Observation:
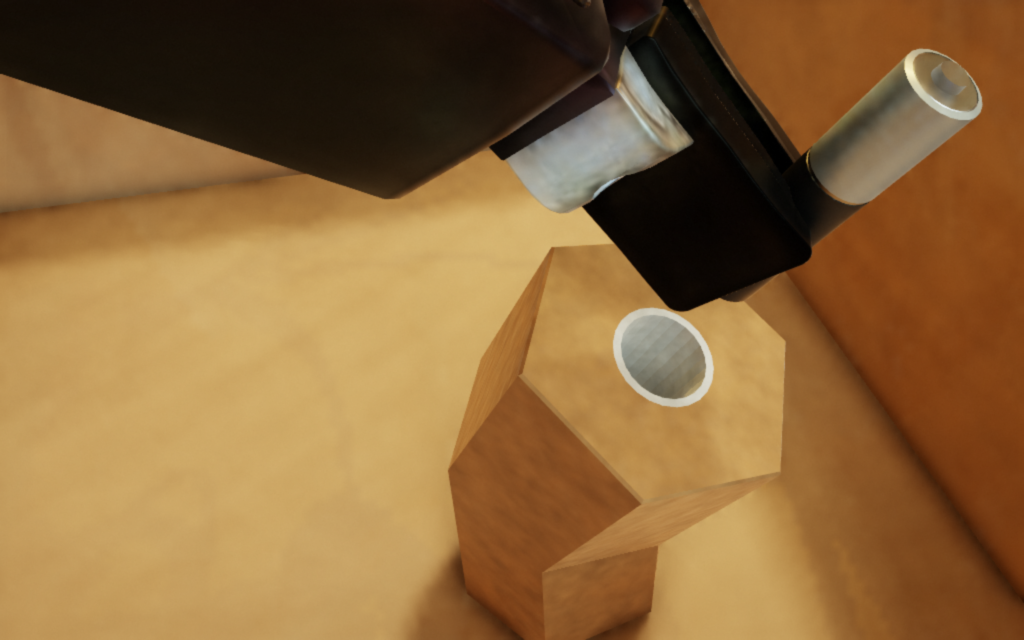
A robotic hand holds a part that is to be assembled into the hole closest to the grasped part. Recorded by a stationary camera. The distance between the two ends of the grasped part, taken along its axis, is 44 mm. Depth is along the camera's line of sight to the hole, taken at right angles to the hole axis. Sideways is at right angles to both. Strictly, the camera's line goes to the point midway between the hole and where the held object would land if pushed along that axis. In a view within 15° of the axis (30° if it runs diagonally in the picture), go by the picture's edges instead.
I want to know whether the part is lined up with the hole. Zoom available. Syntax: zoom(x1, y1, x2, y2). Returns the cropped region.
zoom(520, 30, 1000, 510)
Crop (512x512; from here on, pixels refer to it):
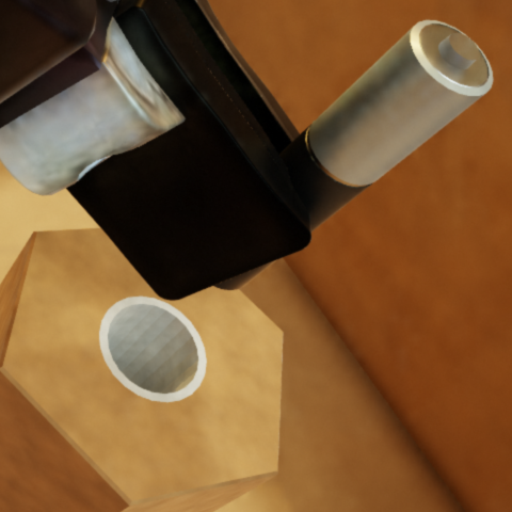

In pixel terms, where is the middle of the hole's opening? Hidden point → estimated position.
(153, 347)

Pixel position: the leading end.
(219, 260)

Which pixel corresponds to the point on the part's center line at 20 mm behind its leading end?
(310, 180)

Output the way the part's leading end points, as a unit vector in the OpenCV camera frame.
[-0.36, 0.46, 0.82]

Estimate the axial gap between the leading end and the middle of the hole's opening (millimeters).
17.7

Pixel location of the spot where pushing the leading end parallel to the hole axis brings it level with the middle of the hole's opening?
(160, 319)

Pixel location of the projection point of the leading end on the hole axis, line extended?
(212, 290)

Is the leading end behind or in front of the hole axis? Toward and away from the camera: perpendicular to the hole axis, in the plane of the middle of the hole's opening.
behind

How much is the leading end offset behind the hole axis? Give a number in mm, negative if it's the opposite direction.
5.3

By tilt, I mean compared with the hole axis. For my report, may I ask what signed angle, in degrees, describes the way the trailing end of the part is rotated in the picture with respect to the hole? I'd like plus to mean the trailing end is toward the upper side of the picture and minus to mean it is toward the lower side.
-3°

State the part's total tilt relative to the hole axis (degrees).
3
